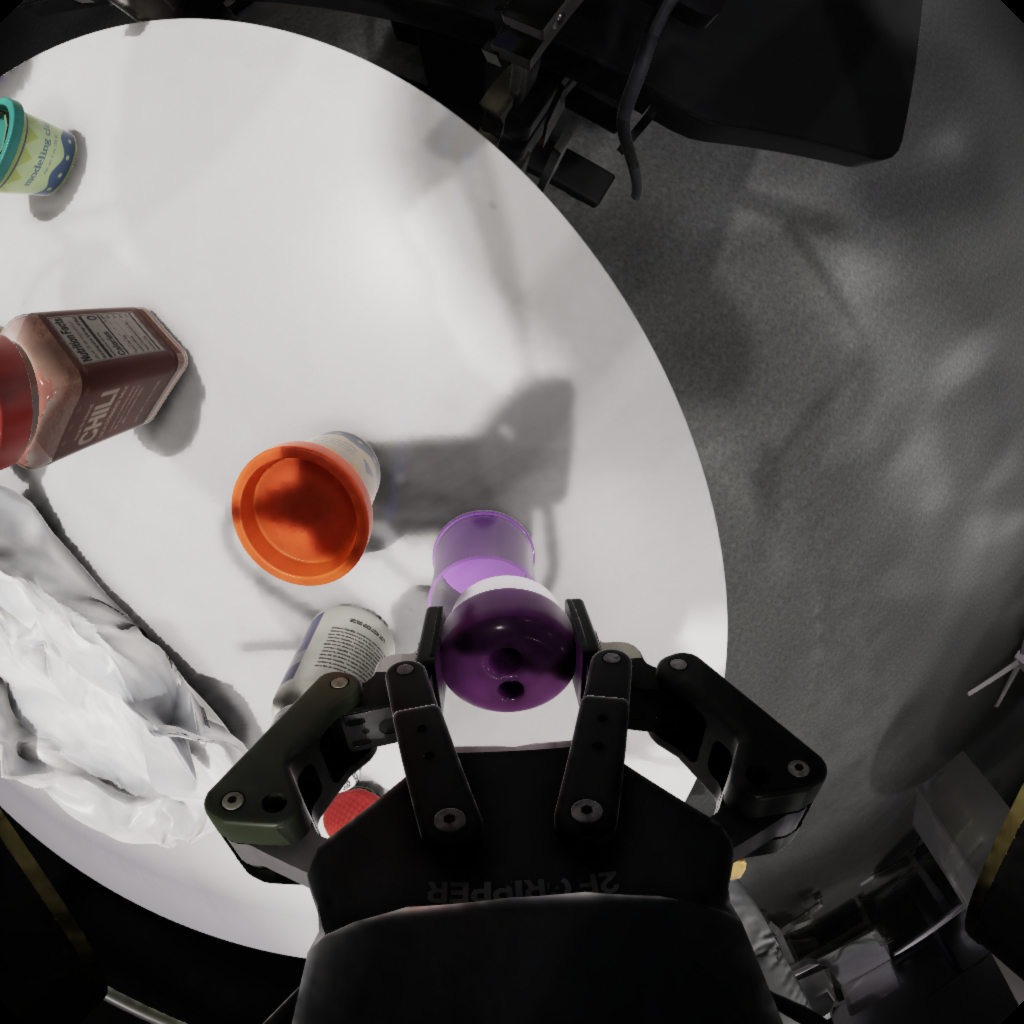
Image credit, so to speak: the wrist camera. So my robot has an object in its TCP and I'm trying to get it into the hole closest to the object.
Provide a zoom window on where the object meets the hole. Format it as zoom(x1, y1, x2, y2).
zoom(320, 450, 610, 740)
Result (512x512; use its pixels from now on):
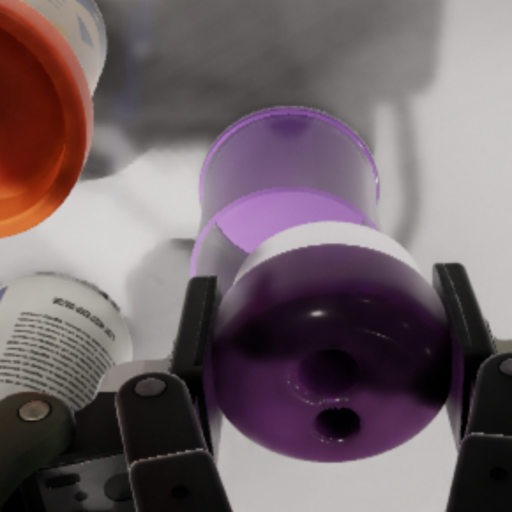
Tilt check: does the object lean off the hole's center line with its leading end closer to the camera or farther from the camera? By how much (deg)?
Closer, 4.1°
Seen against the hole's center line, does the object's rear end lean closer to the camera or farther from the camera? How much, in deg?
Farther, 4.1°
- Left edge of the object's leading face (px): [231, 305]
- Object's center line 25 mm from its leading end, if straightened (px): [335, 378]
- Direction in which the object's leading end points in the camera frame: [-0.04, -0.43, 0.90]
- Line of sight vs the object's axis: 38.3°
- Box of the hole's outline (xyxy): [195, 191, 384, 351]
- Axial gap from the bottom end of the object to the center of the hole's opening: 10.1 mm
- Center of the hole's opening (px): [290, 276]
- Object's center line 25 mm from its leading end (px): [333, 386]
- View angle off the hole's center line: 32.4°
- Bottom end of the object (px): [328, 302]
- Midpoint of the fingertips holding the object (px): [328, 304]
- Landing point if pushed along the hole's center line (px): [326, 276]
